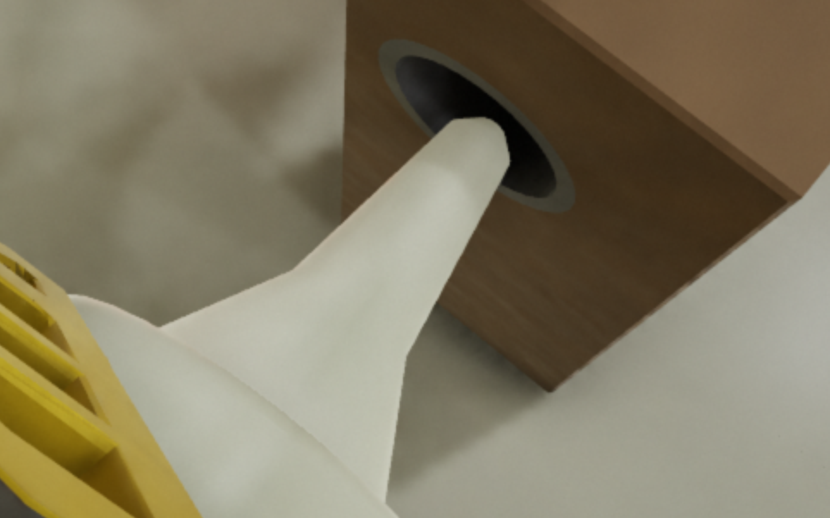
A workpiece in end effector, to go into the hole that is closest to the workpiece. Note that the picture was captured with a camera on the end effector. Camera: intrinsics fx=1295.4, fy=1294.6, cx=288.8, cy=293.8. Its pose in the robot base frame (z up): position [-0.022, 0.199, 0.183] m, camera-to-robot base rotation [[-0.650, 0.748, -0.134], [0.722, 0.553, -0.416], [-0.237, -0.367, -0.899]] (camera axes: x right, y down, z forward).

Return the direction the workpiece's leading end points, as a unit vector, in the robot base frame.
[-0.98, -0.12, -0.15]
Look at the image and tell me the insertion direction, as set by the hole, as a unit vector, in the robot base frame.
[-1.00, 0.00, 0.00]
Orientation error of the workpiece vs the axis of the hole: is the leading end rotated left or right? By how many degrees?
Left, 3°
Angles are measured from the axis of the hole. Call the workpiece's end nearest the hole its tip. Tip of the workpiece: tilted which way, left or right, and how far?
3° to the left
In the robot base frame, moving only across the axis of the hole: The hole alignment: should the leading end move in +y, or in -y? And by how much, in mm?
-y, 3 mm
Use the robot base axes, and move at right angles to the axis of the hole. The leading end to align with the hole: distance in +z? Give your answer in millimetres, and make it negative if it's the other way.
-4
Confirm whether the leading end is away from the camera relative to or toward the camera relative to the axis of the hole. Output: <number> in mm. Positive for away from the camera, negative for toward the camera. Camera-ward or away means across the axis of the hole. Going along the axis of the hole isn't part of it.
-5
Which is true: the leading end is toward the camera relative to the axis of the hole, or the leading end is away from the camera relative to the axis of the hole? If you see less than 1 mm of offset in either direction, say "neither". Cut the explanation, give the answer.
Toward
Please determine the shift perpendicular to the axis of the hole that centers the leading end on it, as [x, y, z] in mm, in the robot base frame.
[0.0, -3.0, -3.9]
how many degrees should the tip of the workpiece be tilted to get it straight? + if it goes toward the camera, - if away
+11°
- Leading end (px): (490, 129)
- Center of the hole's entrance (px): (474, 128)
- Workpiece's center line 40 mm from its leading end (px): (217, 485)
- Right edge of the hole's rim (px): (552, 195)
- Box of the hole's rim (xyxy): [395, 55, 556, 197]
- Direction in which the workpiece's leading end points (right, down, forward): [0.59, -0.74, 0.32]
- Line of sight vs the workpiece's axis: 60°
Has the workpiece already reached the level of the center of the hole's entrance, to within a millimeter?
Yes
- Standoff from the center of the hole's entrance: 1 mm
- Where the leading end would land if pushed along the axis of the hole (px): (495, 124)
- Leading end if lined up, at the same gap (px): (469, 133)
